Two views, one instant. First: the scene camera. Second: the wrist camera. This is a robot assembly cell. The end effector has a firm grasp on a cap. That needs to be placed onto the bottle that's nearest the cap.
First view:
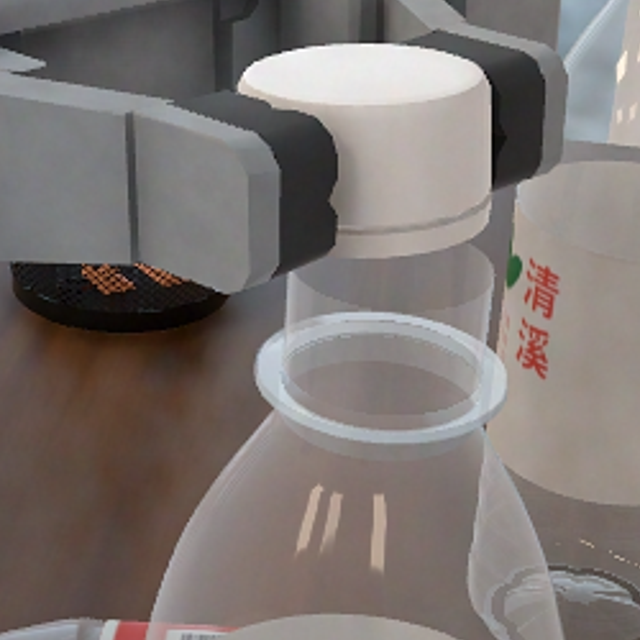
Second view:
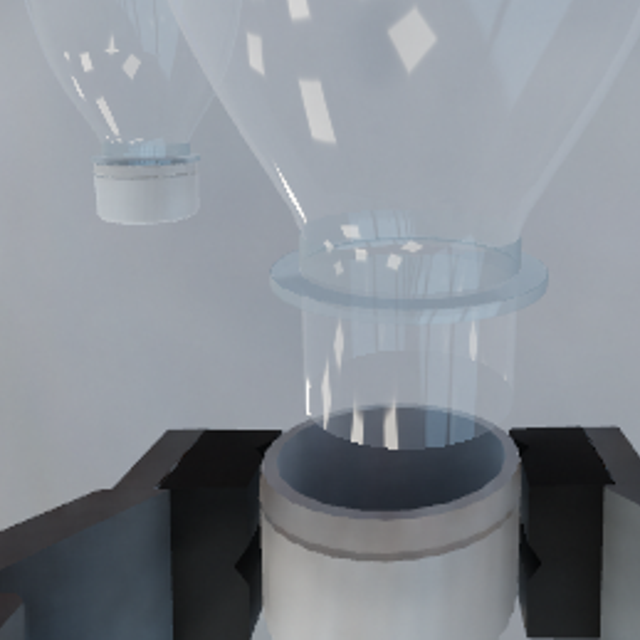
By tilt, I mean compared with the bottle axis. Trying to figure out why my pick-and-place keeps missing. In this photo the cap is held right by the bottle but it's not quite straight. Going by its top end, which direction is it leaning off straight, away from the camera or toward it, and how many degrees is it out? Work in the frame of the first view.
Away from the camera, 5°

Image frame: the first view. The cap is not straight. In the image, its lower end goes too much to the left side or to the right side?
right

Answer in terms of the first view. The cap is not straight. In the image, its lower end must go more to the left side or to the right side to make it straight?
left

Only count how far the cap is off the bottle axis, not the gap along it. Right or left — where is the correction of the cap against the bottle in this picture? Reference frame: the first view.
Right
